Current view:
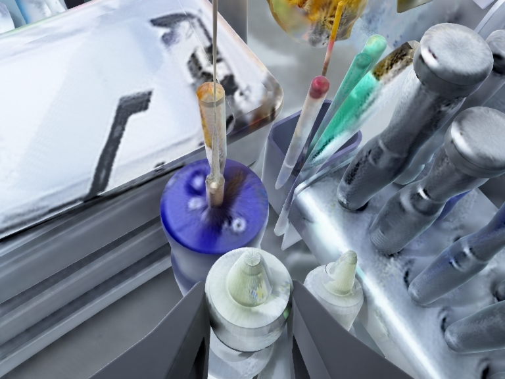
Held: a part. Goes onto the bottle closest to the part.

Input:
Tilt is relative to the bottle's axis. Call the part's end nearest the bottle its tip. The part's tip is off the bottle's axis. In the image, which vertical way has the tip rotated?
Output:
Down
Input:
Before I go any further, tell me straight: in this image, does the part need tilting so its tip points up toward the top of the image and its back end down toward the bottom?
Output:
Yes
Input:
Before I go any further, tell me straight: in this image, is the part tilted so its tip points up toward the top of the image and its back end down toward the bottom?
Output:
No
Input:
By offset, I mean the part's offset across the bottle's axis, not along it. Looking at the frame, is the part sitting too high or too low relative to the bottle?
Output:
Too low
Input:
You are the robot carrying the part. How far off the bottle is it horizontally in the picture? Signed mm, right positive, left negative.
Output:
+3.7 mm
